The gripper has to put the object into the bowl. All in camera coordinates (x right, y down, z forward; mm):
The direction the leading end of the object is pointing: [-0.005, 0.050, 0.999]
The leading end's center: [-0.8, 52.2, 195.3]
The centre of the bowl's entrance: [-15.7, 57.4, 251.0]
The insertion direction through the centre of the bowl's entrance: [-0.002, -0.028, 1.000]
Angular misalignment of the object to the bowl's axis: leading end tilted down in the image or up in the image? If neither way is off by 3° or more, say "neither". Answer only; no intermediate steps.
down
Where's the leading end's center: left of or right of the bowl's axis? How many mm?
right, 14.8 mm
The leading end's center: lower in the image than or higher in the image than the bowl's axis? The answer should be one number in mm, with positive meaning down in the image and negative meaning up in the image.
-6.7
